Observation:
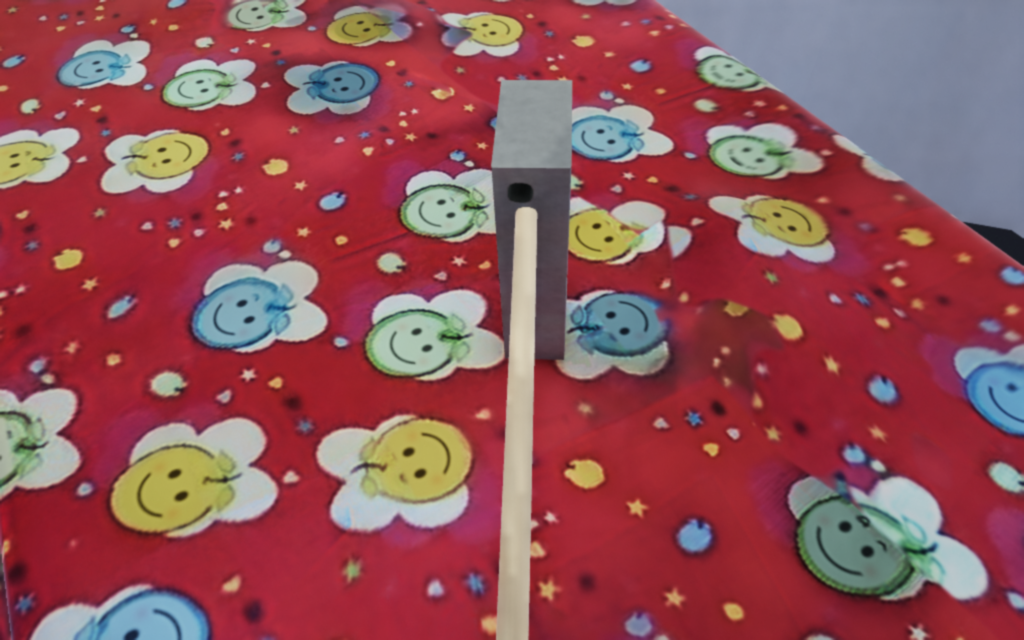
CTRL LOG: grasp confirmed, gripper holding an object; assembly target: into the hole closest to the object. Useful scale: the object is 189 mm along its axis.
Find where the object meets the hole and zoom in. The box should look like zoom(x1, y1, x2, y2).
zoom(450, 110, 650, 310)
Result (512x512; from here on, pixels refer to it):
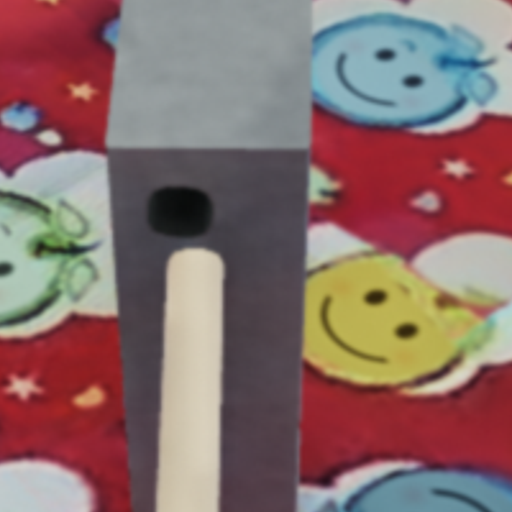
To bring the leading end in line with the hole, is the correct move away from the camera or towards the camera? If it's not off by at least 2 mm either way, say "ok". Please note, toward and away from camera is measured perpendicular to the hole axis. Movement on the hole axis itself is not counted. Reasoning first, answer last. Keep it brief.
Leading end at (195, 265), hole at (179, 212)
Gap along the axis ≈ 10.1 mm
Pushed straight in, it lands at (200, 187)
Its miss has a component of 26.3 px towards the camera
Scale that way ≈ 8.68 px/mm
Offset = 26.3 / 8.68 = 3.0 mm
Answer: away
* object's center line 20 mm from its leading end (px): (189, 438)
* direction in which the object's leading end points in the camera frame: [0.04, -0.77, 0.64]
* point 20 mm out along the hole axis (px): (167, 373)
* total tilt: 2°
